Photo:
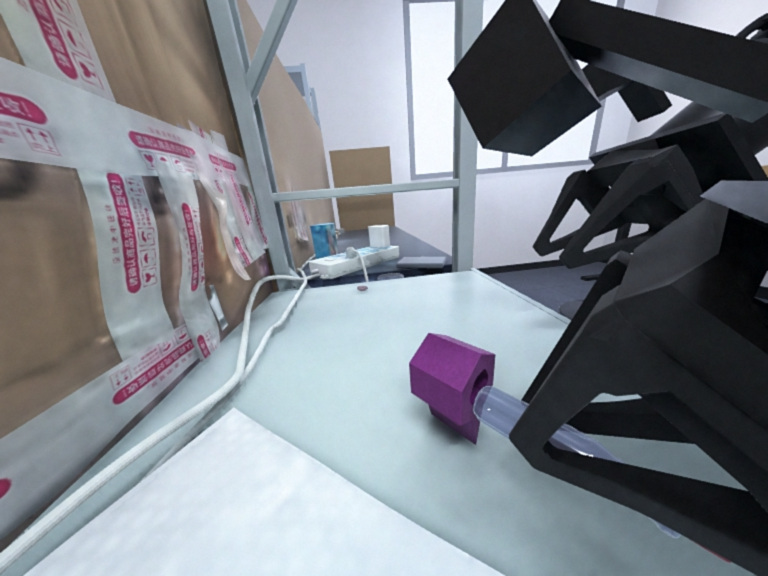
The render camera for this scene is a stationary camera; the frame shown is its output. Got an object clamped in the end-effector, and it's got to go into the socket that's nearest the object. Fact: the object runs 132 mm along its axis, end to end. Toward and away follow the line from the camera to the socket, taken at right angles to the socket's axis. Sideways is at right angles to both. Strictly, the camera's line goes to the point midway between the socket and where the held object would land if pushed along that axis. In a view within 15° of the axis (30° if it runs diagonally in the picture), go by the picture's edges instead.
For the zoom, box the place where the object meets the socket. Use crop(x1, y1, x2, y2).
crop(430, 330, 600, 500)
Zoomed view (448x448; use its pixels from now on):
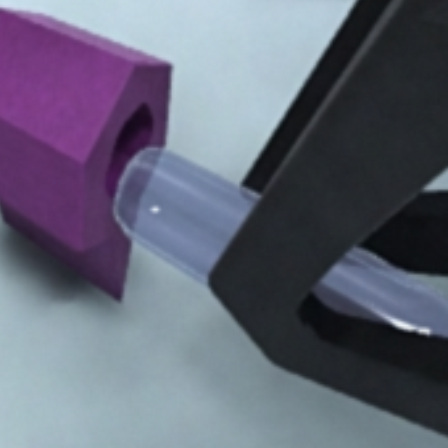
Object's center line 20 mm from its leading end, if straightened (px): [235, 240]
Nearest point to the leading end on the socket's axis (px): [136, 155]
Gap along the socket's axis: 1.2 mm
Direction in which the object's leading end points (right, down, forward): [-0.67, -0.21, 0.71]
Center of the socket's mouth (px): [130, 152]
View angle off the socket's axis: 73°
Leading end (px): [126, 181]
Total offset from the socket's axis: 5.4 mm
